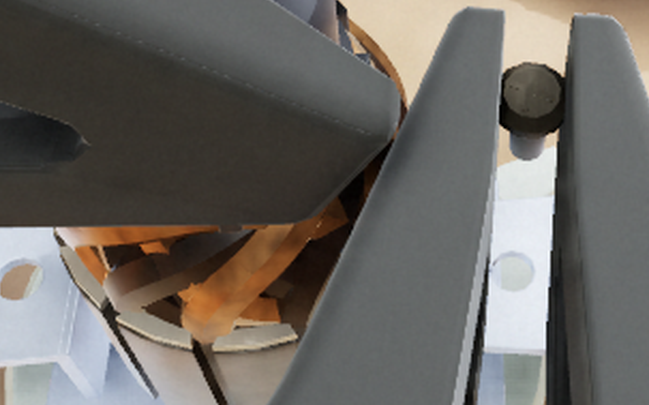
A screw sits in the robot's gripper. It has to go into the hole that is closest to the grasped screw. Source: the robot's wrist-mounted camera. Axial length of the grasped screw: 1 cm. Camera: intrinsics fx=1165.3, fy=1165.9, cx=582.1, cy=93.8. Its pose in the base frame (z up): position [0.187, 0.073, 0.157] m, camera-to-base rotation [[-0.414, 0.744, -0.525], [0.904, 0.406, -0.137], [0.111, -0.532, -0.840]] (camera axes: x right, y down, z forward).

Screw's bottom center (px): (526, 147)
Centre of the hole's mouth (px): (512, 271)
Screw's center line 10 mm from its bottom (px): (532, 90)
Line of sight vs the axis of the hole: 24°
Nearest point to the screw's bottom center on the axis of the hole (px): (533, 129)
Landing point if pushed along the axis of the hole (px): (506, 286)

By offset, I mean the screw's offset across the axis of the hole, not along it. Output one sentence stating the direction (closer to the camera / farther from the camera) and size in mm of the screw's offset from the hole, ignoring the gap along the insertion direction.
The screw is 1.7 mm closer to the camera.

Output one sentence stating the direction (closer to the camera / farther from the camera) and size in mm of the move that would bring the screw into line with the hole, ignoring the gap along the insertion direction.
Move it 1.7 mm farther from the camera.

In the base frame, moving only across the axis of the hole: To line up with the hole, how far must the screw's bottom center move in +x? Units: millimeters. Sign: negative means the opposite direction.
-1.7

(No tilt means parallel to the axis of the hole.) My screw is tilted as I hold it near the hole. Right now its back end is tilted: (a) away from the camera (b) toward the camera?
b

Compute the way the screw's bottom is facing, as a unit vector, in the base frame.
[-0.12, -0.02, -0.99]

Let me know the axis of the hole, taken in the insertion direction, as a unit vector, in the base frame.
[0.00, 0.00, -1.00]

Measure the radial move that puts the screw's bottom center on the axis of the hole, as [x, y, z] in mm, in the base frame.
[-1.7, -0.2, 0.0]
